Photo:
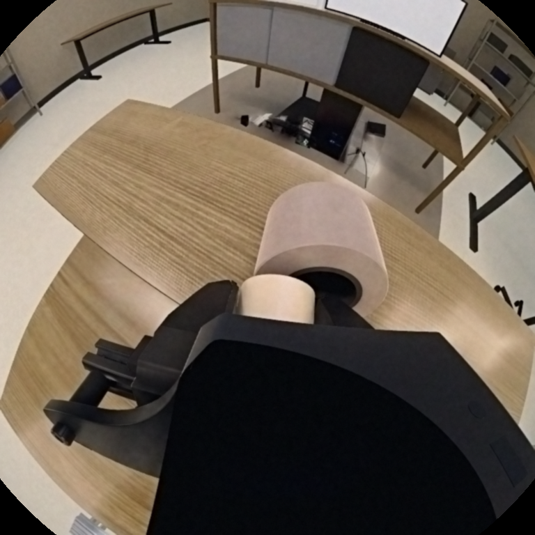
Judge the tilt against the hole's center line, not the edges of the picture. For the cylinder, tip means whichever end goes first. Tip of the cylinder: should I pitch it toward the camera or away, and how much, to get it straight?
Away, 9°
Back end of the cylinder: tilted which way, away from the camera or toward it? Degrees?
Away from the camera, 9°
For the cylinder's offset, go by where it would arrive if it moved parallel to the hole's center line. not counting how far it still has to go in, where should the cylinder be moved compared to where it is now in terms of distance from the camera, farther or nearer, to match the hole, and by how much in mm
farther, 4 mm
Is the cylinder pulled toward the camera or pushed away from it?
pulled
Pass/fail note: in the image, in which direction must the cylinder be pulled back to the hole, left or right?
Right
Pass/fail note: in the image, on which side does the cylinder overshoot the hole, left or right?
Left
